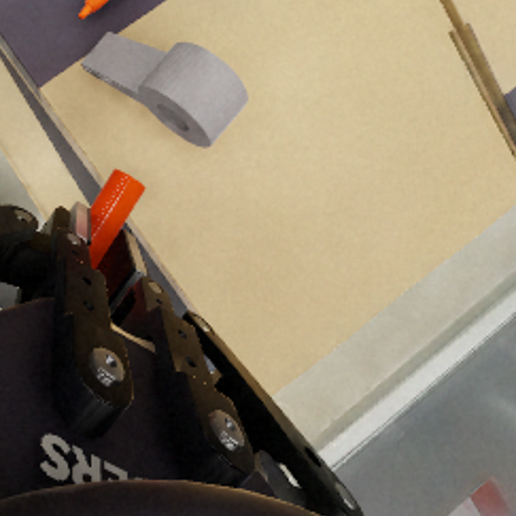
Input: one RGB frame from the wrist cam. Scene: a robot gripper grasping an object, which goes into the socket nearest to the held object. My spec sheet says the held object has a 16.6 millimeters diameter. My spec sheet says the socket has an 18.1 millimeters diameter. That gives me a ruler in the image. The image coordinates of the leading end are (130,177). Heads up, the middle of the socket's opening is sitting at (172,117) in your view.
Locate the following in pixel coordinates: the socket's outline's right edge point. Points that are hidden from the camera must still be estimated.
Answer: (188,130)
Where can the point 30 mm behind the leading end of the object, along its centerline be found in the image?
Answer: (94,235)
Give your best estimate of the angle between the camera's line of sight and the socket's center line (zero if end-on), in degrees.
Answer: 75°
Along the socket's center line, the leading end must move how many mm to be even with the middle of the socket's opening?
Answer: 33 mm
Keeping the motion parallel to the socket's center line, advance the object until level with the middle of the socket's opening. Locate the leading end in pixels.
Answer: (177,123)
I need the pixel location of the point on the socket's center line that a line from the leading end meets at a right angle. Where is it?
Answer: (125,173)
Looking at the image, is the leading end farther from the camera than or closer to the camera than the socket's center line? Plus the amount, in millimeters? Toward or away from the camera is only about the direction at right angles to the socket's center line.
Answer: Can't tell exactly from this view: probably between 2 mm closer and 14 mm farther. I'd look again from closer, or from another side.
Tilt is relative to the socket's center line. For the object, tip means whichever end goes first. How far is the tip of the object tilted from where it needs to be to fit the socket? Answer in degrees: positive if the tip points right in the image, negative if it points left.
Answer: -9°
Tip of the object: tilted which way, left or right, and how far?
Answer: 9° to the left
